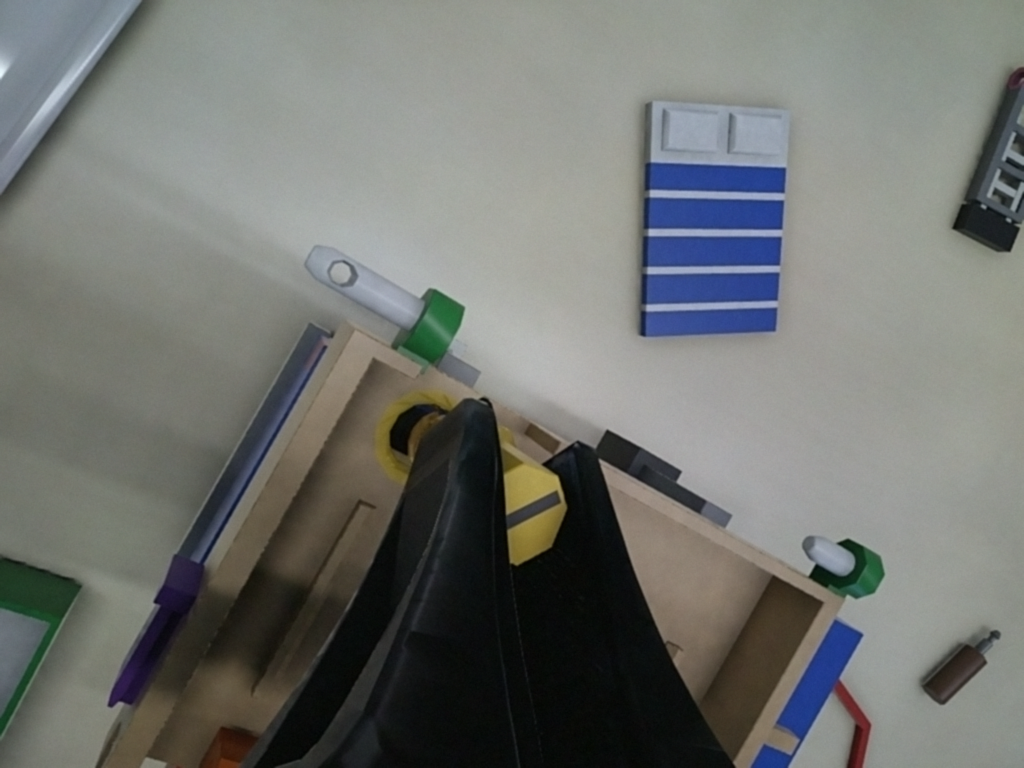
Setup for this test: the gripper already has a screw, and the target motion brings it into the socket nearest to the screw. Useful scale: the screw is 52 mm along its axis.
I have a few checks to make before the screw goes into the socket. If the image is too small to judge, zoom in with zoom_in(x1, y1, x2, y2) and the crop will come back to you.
zoom_in(360, 330, 600, 570)
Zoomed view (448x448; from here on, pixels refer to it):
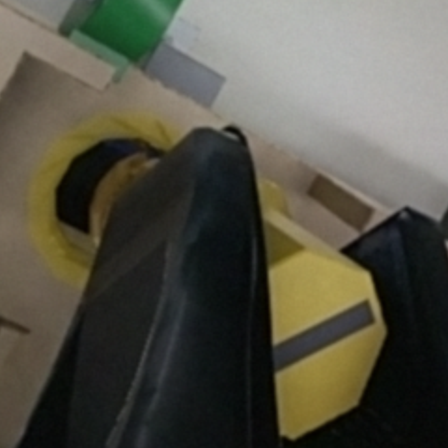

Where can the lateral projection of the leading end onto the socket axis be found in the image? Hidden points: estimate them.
(136, 222)

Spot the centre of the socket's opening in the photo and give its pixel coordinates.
(122, 205)

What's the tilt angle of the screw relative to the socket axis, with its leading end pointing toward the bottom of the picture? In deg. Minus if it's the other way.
-1.0

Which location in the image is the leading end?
(147, 213)

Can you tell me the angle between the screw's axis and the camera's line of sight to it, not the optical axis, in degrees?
23.3

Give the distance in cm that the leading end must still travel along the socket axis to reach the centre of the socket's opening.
1.0 cm

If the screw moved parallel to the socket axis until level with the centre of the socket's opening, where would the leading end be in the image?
(133, 196)

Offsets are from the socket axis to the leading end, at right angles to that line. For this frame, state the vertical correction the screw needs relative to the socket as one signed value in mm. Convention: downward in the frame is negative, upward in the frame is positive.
-1 mm

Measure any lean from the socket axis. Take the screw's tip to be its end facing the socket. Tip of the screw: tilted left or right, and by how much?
Left by 5.5°

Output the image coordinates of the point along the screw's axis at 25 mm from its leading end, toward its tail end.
(210, 267)

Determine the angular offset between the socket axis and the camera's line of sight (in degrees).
18.0

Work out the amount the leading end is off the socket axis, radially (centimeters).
0.2
